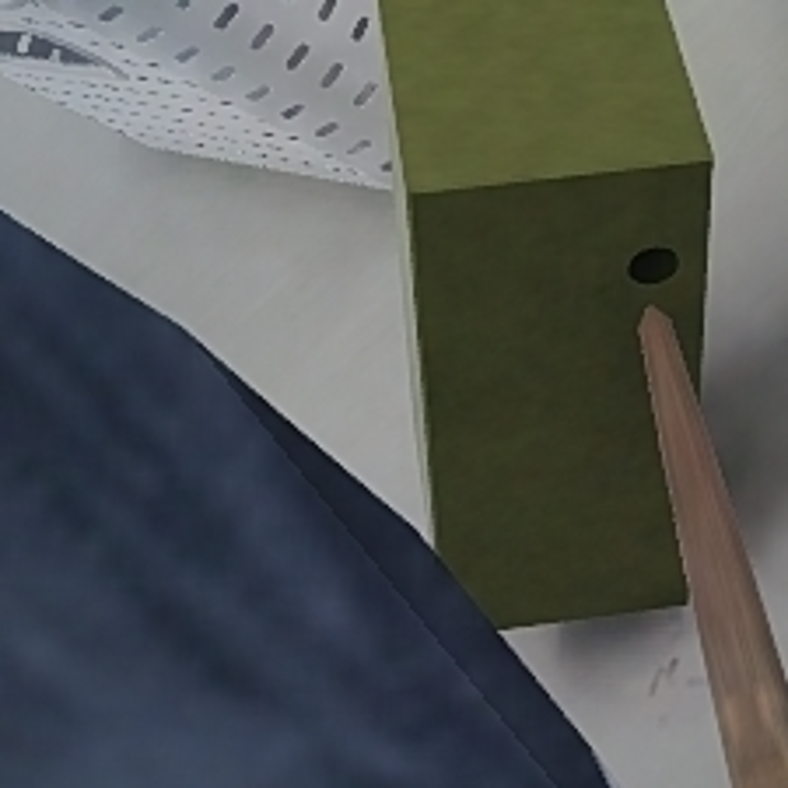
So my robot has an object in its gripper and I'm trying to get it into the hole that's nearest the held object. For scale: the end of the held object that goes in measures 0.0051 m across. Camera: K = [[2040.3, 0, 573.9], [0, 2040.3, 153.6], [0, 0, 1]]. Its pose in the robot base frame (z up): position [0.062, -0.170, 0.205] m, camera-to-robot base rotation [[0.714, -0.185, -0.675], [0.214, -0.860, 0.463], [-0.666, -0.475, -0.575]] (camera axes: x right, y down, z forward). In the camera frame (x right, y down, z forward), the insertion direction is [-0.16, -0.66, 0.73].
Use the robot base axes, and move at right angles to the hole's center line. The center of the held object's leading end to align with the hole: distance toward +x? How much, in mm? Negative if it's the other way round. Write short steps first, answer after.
Move to the right ≈ 1.6 mm, along [0.75, 0.42, -0.51]
Move away from the viewer ≈ 1.8 mm, along [-0.45, -0.25, -0.86]
x: 1.6 × 0.75 + 1.8 × -0.45 = 0.4 mm
So: 0.4

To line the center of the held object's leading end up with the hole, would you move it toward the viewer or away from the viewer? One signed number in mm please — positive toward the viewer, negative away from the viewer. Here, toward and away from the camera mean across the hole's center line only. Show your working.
Leading end at (651, 310), hole at (653, 265)
Gap along the axis ≈ 8.4 mm
Pushed straight in, it lands at (637, 259)
Its miss has a component of 10.5 px toward the viewer
Scale that way ≈ 5.91 px/mm
Offset = 10.5 / 5.91 = 1.8 mm
So: -1.8

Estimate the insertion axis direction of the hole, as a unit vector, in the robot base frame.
[-0.48, 0.88, 0.00]

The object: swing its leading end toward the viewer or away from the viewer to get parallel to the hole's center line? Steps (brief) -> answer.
If it were straight, the object would be seen about 48° from end-on
It's seen about 35° from end-on
Its rear end leans 48 - 35 = 13° toward the viewer, so its leading end points away from the viewer
So: Toward

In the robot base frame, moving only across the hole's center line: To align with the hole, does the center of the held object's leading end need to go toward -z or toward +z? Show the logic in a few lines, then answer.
Move to the right ≈ 1.6 mm, along [0.75, 0.42, -0.51]
Move away from the viewer ≈ 1.8 mm, along [-0.45, -0.25, -0.86]
z: 1.6 × -0.51 + 1.8 × -0.86 = -2.4 mm
So: -z

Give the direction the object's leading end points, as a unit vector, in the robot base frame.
[-0.57, 0.80, -0.18]

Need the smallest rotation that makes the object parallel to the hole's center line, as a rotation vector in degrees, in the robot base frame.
[9, 5, -6]
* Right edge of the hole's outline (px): (678, 259)
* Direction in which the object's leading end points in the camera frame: [-0.11, -0.50, 0.86]
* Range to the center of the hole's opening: 24.0 cm
